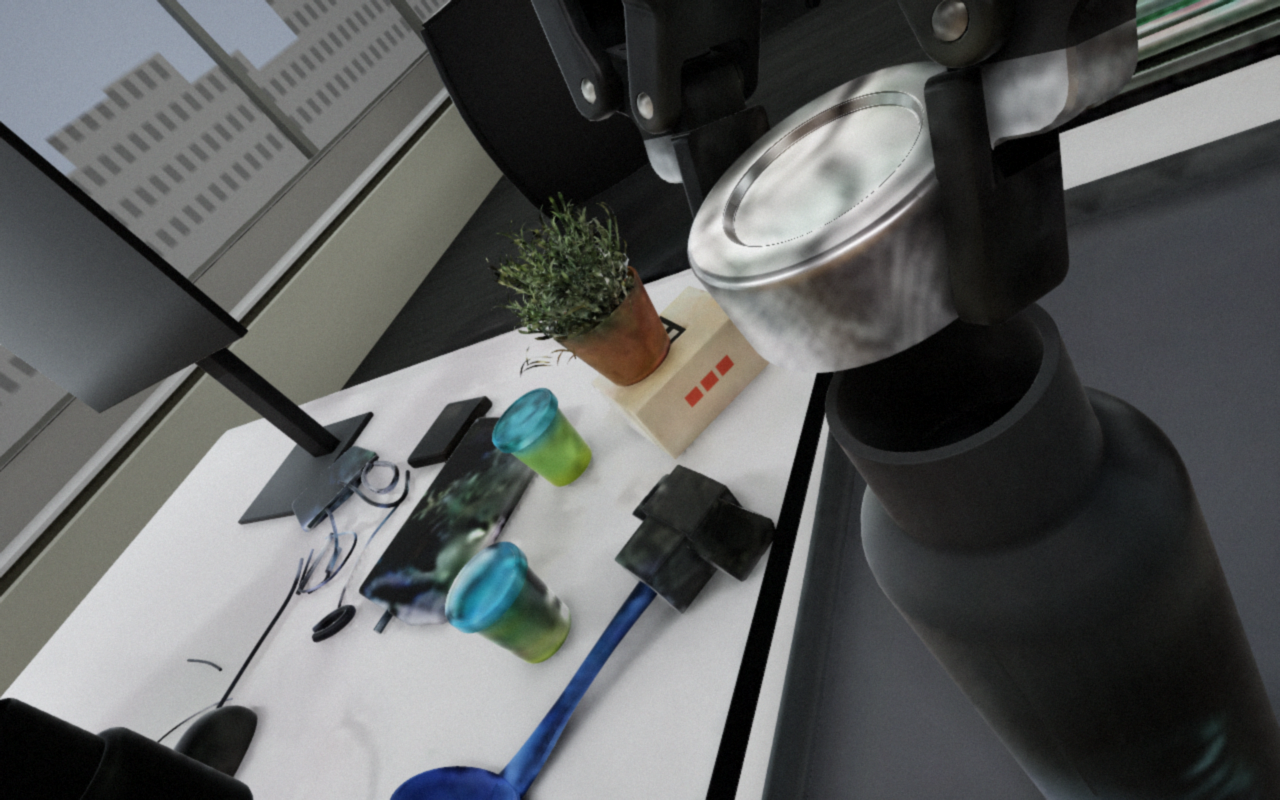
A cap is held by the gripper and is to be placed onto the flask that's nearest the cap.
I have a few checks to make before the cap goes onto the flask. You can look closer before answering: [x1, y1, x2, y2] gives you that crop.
[640, 140, 1100, 600]
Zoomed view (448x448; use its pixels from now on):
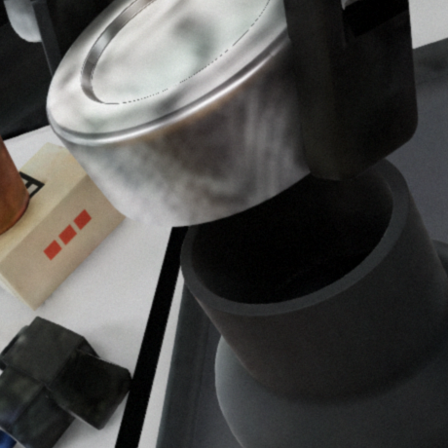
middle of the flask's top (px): [284, 224]
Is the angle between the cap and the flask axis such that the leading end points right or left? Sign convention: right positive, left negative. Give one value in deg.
2
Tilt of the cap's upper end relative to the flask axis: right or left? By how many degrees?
2° left
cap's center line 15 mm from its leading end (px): [192, 61]
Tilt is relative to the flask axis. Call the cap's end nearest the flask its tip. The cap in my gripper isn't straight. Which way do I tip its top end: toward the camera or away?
Away from the camera.
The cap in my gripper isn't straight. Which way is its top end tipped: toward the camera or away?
Toward the camera.
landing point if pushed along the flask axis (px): [282, 214]
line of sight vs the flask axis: 50°
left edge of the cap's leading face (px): [106, 191]
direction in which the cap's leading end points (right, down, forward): [0.60, 0.61, 0.52]
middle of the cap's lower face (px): [227, 118]
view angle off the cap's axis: 56°
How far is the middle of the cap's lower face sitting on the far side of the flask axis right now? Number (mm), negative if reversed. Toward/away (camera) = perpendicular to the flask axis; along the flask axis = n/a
3.3
